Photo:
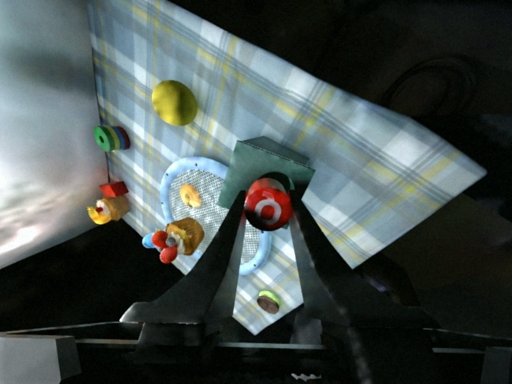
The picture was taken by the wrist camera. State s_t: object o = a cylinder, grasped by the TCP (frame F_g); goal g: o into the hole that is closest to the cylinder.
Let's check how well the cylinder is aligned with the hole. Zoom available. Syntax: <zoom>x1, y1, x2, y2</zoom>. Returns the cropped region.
<zoom>210, 140, 310, 240</zoom>
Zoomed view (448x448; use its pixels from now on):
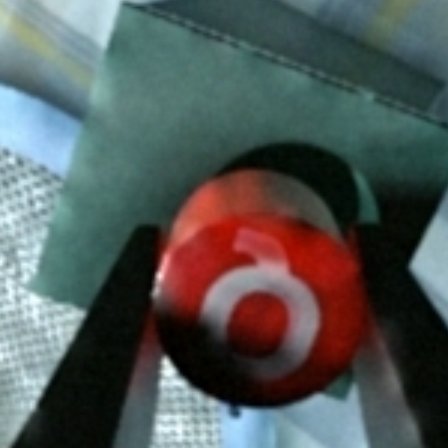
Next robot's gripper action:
Move the cylinder 6.1 mm to the right and 1.6 mm toward the viewer. Then slide it straight in.
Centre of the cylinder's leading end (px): [254, 251]
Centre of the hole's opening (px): [285, 233]
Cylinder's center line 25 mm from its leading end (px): [258, 306]
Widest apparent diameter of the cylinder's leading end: 168 px
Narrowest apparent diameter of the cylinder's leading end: 158 px
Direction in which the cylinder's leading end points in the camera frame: [0.04, -0.29, 0.96]
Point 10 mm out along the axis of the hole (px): [291, 250]
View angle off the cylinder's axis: 19°
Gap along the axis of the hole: 1.2 mm
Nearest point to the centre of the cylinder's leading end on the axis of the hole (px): [286, 235]
